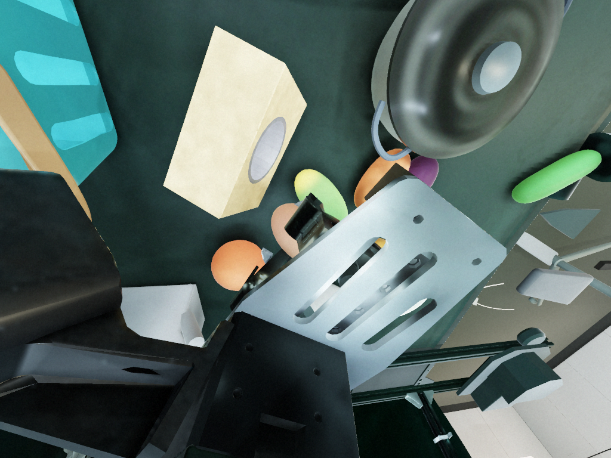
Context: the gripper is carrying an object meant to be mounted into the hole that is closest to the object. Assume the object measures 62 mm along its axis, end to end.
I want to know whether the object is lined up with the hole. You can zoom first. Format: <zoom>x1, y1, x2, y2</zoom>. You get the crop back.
<zoom>170, 80, 390, 300</zoom>
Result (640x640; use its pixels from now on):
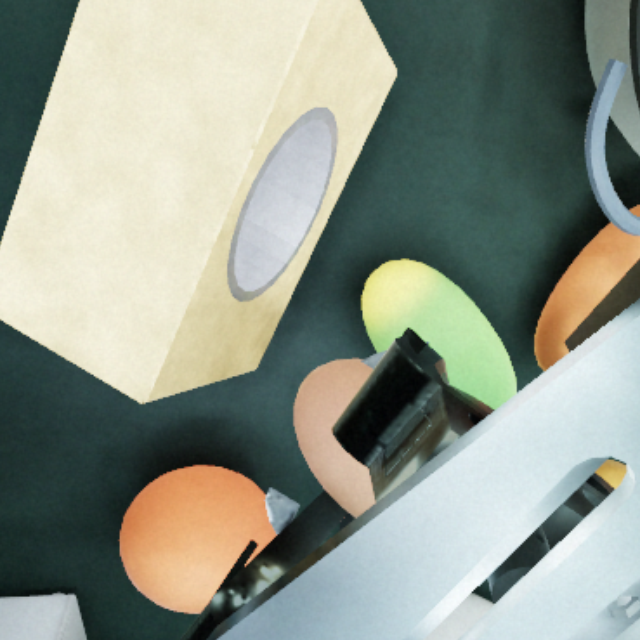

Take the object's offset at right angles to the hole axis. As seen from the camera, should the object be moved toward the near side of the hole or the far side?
near

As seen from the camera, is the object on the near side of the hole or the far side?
far

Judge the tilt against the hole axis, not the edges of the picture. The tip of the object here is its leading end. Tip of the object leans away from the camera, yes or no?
Yes

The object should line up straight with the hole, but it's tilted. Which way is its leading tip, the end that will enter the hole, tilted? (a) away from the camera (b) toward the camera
a

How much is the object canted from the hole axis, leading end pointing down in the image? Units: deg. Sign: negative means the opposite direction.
-10.2

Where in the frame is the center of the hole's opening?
[285, 210]

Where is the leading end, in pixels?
[307, 378]

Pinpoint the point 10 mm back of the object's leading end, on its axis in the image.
[334, 401]

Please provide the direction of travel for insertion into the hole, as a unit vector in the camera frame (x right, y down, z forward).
[-0.86, -0.50, 0.05]

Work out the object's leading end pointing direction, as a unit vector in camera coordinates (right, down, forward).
[-0.75, -0.65, 0.11]

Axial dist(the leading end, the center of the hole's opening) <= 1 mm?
No

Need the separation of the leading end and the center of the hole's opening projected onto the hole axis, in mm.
21 mm

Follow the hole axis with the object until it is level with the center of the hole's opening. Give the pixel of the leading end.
[242, 340]
